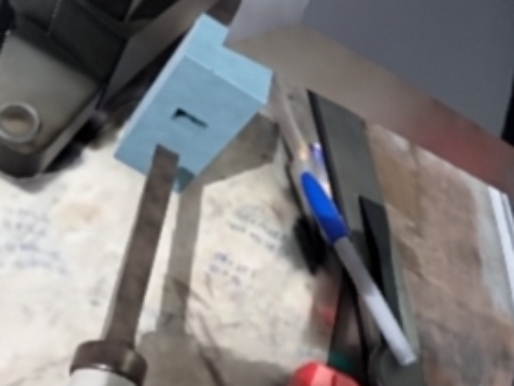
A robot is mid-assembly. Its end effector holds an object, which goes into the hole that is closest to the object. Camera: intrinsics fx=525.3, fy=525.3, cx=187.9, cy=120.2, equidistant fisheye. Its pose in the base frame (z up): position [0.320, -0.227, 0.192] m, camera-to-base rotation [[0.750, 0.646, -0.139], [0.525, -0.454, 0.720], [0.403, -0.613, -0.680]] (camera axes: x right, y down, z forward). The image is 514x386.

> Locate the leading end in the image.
[168, 149]
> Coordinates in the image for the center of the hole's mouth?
[189, 121]
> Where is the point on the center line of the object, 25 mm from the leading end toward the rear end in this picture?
[156, 194]
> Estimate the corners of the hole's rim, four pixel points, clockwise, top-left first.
[178, 107], [208, 125], [199, 135], [169, 118]
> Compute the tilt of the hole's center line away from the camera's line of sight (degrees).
44
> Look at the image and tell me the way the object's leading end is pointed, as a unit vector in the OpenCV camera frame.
[0.15, -0.60, 0.79]
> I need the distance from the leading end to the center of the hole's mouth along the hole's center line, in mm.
18
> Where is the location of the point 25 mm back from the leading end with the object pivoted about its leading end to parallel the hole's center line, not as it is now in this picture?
[149, 197]
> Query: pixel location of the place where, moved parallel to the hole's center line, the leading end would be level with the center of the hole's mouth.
[180, 119]
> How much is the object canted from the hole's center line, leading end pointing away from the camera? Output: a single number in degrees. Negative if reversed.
6
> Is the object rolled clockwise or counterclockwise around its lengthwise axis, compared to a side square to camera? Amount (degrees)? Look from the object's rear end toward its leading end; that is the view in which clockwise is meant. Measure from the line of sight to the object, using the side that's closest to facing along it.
16 degrees clockwise
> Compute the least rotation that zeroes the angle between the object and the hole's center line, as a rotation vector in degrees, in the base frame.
[6, 2, -3]
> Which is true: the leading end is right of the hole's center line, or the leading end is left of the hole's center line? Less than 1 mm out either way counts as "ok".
left
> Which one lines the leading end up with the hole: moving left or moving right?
right
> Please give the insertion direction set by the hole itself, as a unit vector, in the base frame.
[-0.34, 0.94, 0.00]
